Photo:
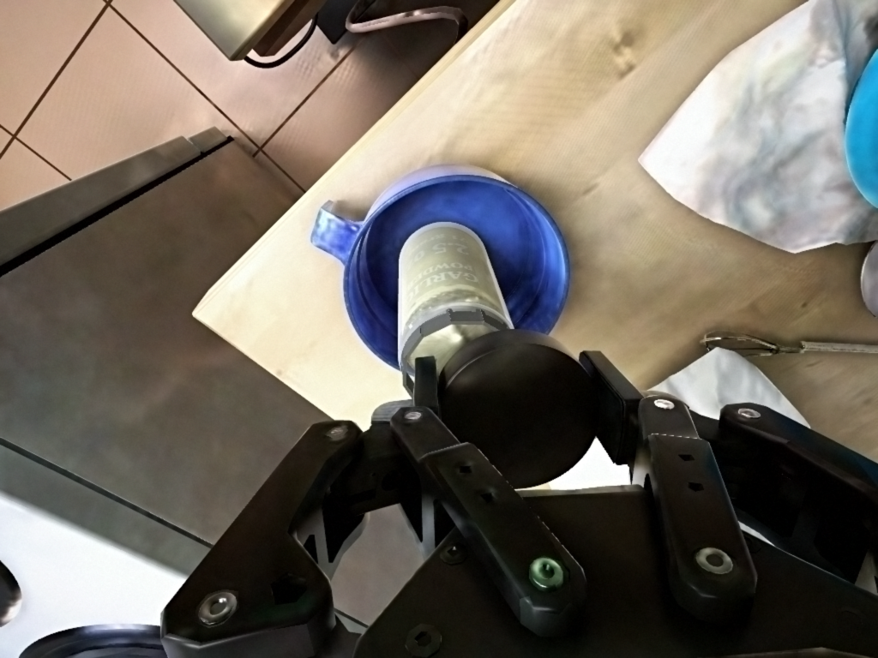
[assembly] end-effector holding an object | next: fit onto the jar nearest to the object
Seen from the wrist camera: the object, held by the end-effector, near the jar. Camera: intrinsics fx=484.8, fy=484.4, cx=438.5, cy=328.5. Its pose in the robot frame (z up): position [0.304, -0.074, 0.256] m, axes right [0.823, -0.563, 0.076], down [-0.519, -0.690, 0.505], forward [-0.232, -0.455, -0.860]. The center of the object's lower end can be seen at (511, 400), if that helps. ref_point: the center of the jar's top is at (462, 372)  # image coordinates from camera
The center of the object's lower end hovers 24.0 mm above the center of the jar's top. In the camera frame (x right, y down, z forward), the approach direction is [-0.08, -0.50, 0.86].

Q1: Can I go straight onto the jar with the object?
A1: Not yet. Tilt the object's tail end 11° farther from the camera, pivoting on its leading end. Move the object 14 mm left and 1 mm farther from the camera. Then push it straight on.
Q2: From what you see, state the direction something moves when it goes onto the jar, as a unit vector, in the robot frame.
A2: [0.00, 0.00, -1.00]
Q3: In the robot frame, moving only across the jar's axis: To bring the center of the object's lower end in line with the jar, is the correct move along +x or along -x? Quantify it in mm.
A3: -x, 14 mm
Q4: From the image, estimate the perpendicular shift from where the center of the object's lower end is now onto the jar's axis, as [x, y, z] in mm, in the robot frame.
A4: [-13.9, 3.4, 0.0]
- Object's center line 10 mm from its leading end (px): (517, 415)
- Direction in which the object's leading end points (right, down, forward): [-0.06, -0.33, 0.94]
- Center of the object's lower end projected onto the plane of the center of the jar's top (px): (498, 360)
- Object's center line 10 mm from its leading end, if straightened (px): (517, 420)
